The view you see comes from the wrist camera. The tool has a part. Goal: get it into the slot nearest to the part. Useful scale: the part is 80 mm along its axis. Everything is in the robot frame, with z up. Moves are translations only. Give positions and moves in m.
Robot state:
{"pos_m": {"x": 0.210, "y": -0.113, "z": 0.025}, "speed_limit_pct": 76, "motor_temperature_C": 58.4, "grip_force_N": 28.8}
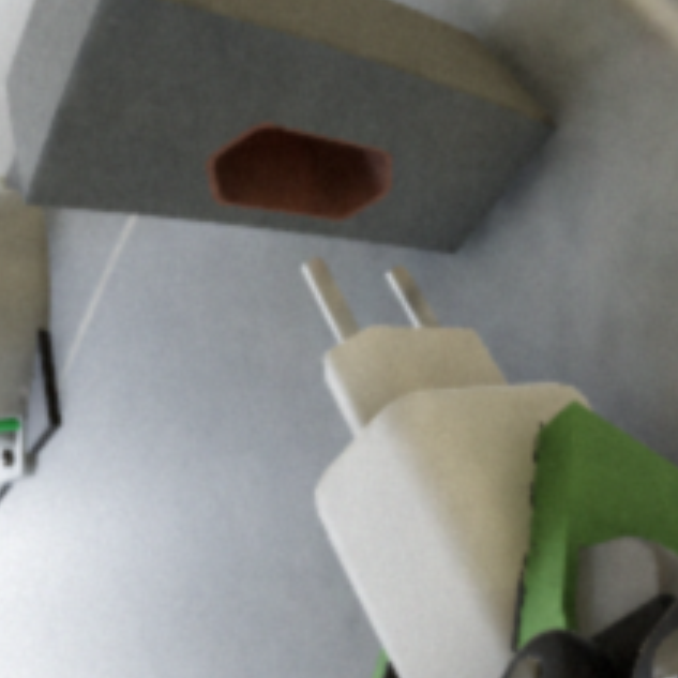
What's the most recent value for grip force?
28.8 N
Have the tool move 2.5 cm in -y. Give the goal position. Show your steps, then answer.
Now at {"x": 0.210, "y": -0.113, "z": 0.025}
Move by {"x": 0.000, "y": -0.025, "z": 0.000}
x: 0.210 + 0.000 = 0.210
y: -0.113 - 0.025 = -0.138
z: 0.025 + 0.000 = 0.025
Final answer: {"x": 0.210, "y": -0.138, "z": 0.025}
